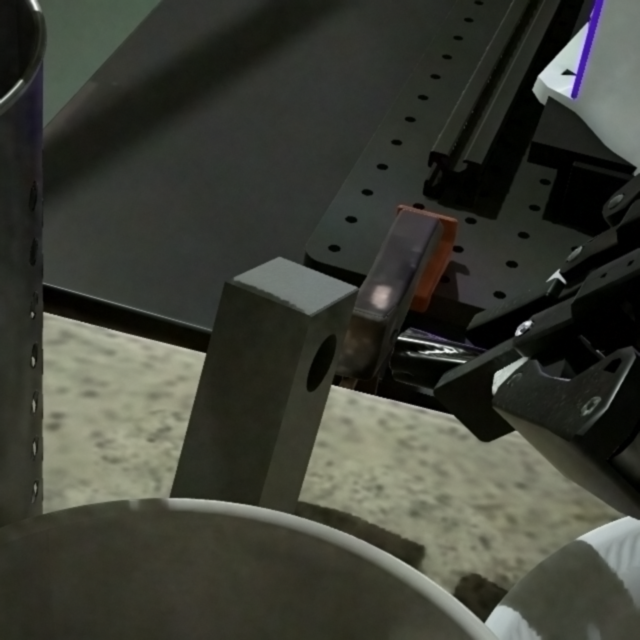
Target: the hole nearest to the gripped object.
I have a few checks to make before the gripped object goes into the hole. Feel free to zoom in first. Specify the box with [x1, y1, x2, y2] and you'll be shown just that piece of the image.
[280, 210, 510, 440]
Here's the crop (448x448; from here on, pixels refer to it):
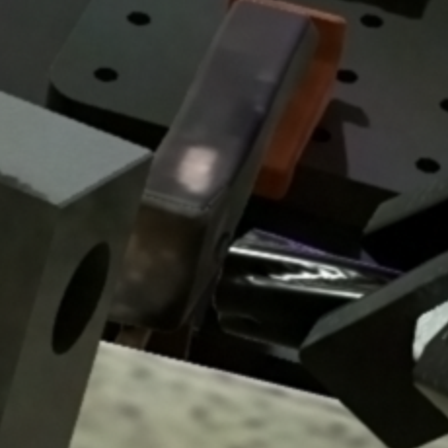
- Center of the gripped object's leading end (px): [235, 278]
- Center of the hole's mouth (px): [81, 298]
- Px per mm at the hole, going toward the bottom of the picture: 6.9
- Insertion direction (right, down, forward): [-0.89, -0.36, 0.29]
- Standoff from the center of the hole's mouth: 19 mm
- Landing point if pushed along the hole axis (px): [116, 231]
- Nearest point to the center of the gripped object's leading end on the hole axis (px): [200, 347]

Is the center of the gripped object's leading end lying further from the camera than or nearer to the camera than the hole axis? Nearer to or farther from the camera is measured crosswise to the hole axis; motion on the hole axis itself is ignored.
Further

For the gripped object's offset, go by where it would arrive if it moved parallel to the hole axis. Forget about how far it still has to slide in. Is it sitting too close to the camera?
No

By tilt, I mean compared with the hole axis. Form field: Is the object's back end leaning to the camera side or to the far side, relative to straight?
The back end leans 10° to the camera side.

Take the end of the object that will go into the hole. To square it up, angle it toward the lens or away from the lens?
Toward the lens

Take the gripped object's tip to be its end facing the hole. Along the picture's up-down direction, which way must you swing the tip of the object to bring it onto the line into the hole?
Upward
